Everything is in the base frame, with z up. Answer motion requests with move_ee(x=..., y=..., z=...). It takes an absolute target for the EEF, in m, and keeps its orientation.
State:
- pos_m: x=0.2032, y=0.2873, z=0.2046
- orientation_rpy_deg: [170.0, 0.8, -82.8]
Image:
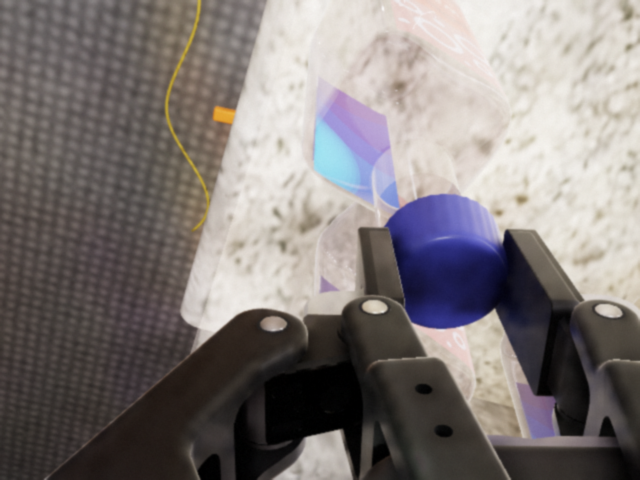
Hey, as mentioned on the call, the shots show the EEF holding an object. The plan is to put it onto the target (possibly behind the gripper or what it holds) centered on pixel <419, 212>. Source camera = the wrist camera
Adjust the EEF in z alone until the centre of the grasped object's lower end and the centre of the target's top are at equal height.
move_ee(x=0.2032, y=0.2873, z=0.1808)
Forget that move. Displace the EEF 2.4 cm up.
move_ee(x=0.2032, y=0.2873, z=0.2286)
